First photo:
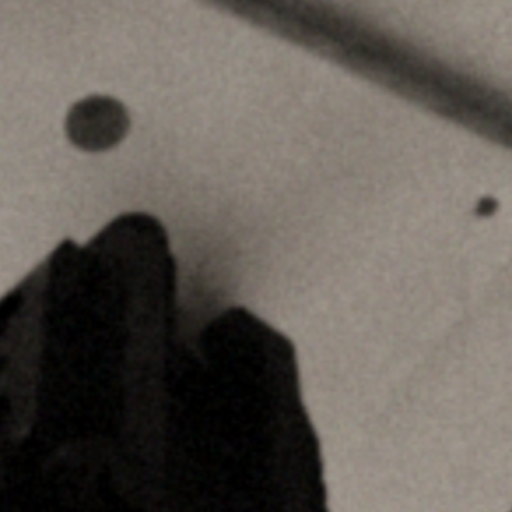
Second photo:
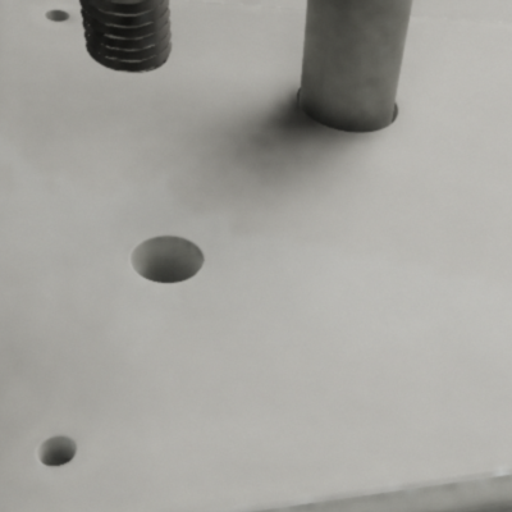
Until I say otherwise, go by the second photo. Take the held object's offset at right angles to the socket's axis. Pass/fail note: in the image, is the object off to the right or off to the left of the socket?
Off to the left
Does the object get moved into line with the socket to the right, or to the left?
right
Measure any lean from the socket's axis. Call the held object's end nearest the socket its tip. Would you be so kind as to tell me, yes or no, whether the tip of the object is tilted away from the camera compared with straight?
Yes
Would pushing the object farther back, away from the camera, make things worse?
No
